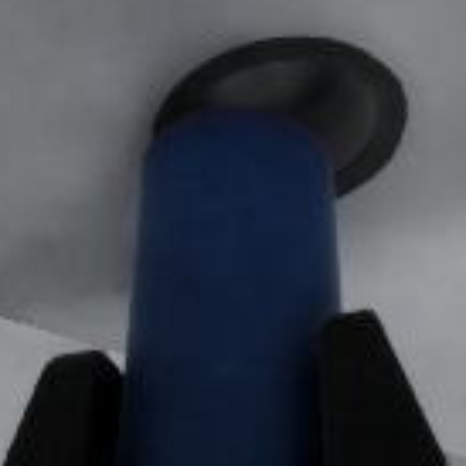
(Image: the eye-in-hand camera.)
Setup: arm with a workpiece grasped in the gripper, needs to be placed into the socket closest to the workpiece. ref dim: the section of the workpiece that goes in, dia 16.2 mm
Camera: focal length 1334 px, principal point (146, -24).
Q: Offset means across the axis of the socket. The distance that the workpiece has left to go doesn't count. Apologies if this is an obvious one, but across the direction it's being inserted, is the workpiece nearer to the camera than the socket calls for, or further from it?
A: further
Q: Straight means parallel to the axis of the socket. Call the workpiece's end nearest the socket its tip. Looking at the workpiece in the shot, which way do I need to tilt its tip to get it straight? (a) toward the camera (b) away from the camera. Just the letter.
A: a
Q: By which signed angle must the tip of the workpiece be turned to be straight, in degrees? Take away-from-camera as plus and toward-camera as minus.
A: -2°
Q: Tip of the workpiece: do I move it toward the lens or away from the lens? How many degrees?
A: Toward the lens, 2°
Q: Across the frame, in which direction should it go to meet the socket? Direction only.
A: right
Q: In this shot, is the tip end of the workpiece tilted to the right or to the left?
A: It's tilted to the right.
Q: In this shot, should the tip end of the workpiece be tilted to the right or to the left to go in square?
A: It should be tilted to the left.
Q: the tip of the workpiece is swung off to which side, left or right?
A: right
